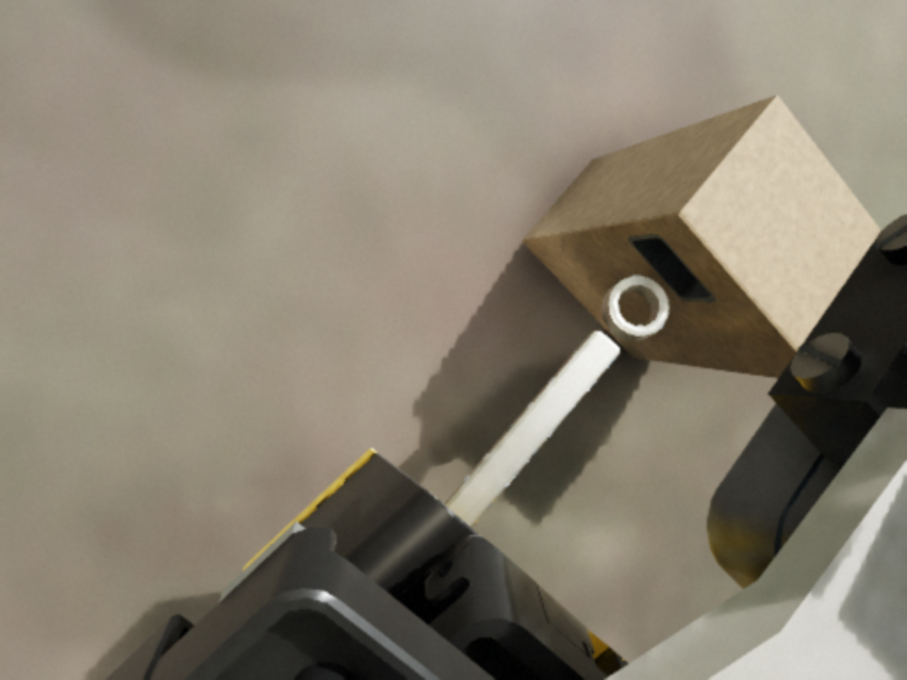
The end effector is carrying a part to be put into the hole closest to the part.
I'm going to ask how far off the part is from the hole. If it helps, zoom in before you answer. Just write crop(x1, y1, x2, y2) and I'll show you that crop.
crop(480, 140, 810, 470)
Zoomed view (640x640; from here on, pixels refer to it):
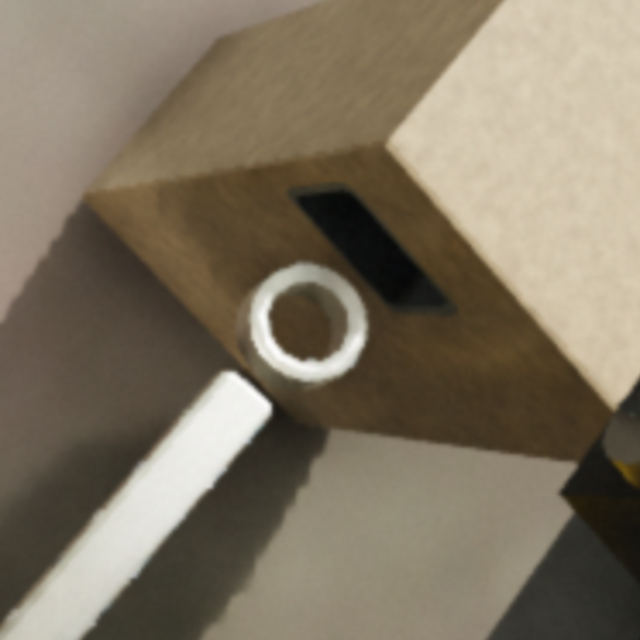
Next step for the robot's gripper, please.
Turn the part 20° clockwise, as seen from its tail end. Then slide it straight in.
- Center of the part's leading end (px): [338, 283]
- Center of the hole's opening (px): [371, 250]
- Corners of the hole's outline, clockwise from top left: [291, 196], [349, 189], [453, 307], [391, 307]
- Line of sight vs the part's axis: 68°
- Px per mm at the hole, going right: 8.2
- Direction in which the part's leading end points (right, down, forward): [0.66, -0.73, 0.16]
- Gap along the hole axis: 5.9 mm
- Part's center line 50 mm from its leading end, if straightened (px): [84, 594]
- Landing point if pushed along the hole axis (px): [366, 249]
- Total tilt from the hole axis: 1°
